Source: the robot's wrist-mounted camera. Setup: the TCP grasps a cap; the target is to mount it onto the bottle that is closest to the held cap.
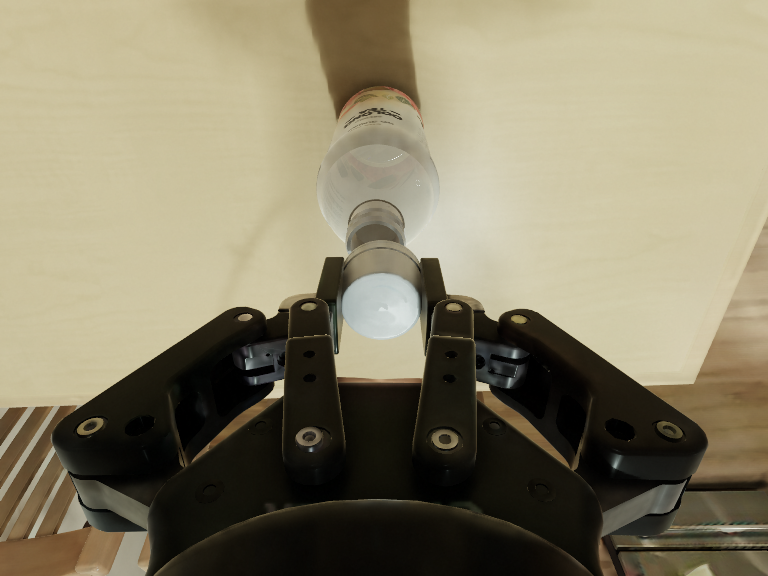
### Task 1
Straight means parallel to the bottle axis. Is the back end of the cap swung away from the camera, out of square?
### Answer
No
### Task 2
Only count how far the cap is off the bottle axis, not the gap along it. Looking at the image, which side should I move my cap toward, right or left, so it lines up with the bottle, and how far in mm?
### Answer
Left, 3.1 mm
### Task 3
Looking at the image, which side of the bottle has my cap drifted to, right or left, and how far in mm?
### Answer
Right, 3.1 mm
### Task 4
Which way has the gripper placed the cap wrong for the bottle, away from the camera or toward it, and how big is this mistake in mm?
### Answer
Away from the camera, 3.1 mm.
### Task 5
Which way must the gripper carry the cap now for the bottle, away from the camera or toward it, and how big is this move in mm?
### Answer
Toward the camera, 3.1 mm.
